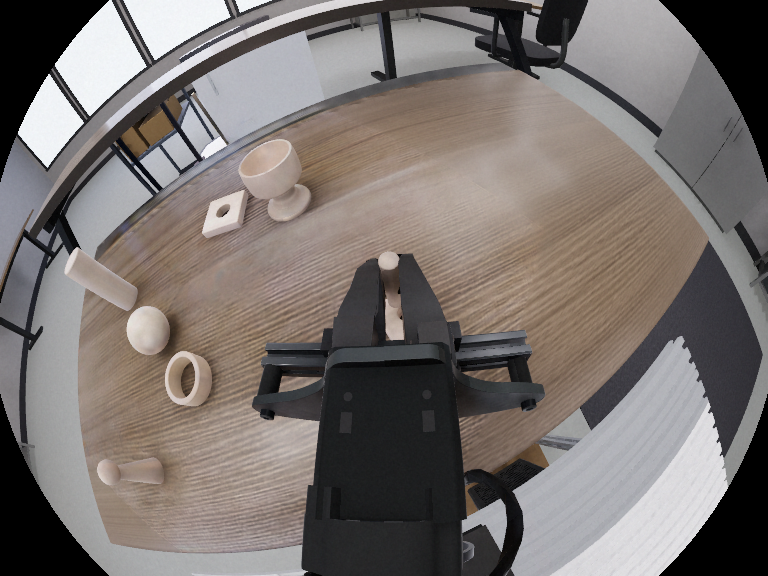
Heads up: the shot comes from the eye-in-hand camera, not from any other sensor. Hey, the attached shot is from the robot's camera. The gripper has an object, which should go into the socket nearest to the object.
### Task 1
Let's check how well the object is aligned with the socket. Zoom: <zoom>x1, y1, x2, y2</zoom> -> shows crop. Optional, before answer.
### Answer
<zoom>370, 240, 470, 340</zoom>
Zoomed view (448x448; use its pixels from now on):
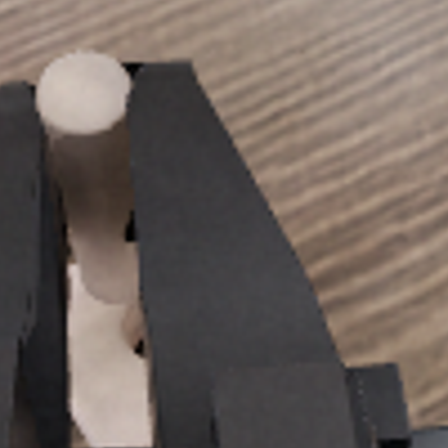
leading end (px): (114, 272)
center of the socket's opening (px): (160, 325)
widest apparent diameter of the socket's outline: 77 px
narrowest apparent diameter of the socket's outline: 72 px
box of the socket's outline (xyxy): [122, 289, 199, 361]
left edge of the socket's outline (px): (122, 331)
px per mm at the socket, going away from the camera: 7.3
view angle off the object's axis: 21°
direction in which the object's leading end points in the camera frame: [0.10, 0.39, 0.92]
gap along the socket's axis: 3.9 mm
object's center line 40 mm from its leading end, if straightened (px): (84, 120)
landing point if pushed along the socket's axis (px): (117, 283)

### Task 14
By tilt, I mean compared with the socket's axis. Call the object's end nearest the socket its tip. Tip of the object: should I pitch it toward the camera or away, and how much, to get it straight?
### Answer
Toward, 2°

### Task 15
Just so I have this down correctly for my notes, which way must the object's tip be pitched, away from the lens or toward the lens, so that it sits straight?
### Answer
Toward

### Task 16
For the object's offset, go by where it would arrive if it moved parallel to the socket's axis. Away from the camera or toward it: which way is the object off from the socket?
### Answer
away

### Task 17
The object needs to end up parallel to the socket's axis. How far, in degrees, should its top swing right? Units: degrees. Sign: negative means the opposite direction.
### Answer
0
